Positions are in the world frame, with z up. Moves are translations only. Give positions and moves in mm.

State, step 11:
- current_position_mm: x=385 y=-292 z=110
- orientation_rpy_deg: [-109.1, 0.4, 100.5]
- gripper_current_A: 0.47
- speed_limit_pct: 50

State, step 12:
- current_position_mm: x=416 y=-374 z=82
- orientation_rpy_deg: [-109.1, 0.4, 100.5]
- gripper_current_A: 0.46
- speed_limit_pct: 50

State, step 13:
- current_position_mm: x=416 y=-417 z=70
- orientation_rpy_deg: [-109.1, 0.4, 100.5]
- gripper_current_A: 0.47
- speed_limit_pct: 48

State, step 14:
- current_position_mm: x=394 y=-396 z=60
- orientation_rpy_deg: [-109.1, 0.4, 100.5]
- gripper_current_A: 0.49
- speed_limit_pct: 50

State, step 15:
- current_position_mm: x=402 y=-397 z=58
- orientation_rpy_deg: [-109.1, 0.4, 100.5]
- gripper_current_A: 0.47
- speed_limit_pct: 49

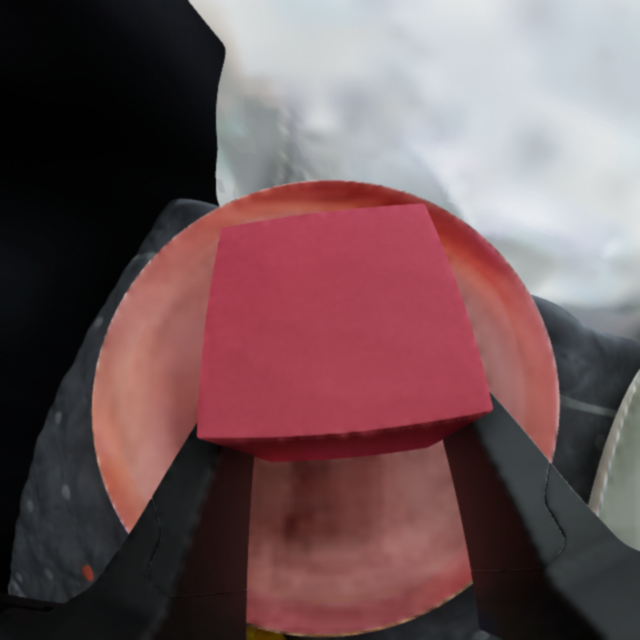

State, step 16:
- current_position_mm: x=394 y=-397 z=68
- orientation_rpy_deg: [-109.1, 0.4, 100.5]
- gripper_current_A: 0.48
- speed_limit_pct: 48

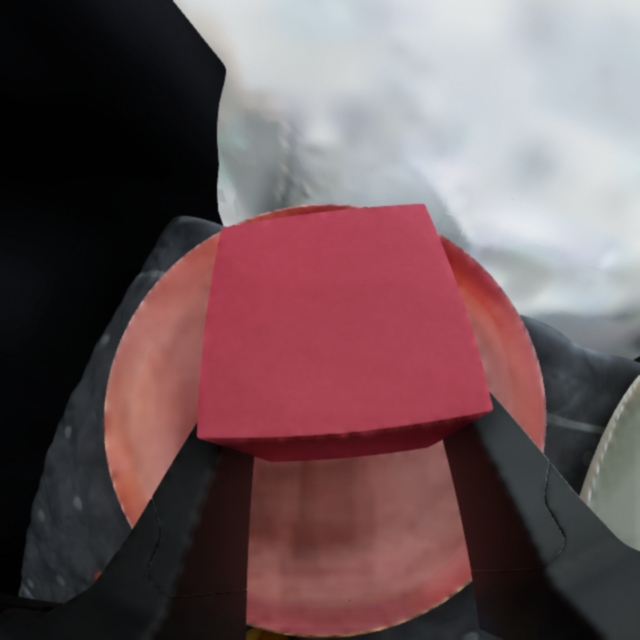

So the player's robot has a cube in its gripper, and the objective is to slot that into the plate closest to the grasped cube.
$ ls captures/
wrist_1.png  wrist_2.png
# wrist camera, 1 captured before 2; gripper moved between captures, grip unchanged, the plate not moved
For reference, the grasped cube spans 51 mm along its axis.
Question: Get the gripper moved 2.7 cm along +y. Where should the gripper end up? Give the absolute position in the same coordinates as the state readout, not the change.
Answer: x=394 y=-370 z=68
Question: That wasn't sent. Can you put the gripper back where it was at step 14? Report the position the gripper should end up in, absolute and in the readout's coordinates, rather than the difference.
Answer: x=394 y=-396 z=60
